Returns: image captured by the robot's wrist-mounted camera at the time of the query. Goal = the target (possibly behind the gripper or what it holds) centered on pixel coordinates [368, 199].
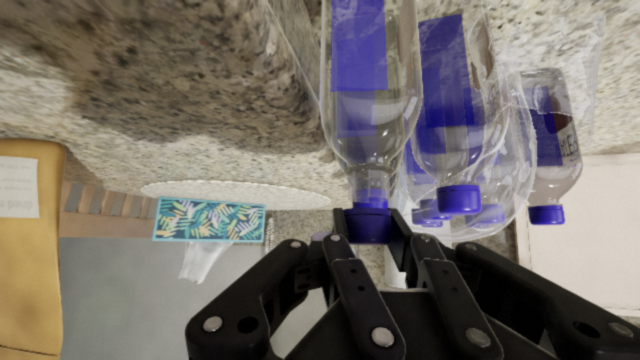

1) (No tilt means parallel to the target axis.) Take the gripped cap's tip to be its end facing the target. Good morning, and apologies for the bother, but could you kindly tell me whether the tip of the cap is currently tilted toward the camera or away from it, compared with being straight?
Away

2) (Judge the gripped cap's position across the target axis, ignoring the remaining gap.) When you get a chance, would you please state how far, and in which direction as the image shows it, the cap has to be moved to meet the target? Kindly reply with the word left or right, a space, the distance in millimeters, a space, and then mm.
right 2.2 mm

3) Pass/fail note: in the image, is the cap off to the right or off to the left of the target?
Off to the left

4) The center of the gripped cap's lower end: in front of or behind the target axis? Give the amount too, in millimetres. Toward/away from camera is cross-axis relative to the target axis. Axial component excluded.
Hard to tell from this view: probably between 7.0 mm in front and 11.0 mm behind. A closer look or another angle would help.

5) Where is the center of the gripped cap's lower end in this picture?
[365, 211]

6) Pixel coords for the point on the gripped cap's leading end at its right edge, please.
[390, 211]

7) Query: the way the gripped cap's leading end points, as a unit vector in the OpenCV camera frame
[0.02, -0.96, 0.28]

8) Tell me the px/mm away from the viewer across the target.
0.2

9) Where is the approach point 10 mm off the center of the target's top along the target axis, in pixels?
[369, 216]

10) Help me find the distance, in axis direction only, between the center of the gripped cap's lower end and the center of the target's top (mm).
7.1 mm

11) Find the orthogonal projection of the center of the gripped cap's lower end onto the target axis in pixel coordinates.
[369, 211]

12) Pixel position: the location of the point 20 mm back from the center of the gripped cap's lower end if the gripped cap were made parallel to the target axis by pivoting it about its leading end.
[366, 244]

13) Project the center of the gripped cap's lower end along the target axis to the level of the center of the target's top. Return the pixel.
[365, 200]
